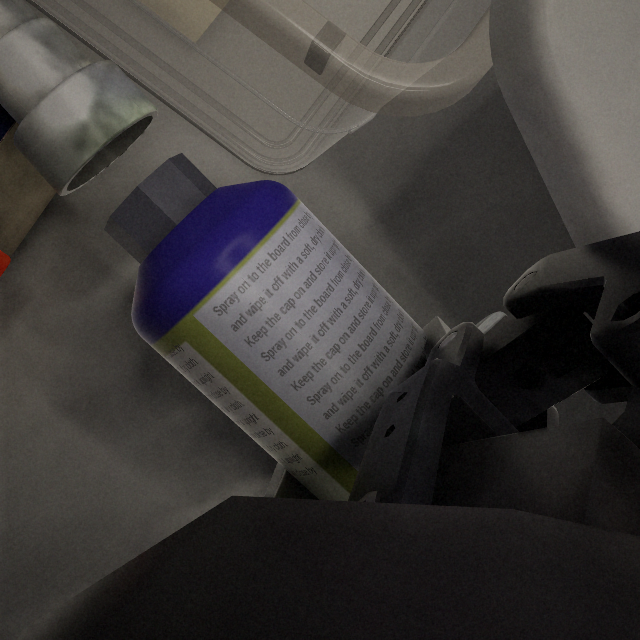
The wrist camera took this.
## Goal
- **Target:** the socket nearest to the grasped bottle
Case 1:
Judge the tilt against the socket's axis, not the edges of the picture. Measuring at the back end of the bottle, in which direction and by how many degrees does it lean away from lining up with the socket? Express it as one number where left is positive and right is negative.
-3°
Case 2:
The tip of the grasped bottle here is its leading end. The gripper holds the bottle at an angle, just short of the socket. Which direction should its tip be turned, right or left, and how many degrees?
Right, 3 degrees
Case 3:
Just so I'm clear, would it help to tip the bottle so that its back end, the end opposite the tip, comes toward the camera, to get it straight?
No
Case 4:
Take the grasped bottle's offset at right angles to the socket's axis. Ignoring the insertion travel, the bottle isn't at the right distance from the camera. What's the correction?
Move it farther from the camera.
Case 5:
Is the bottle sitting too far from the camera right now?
No
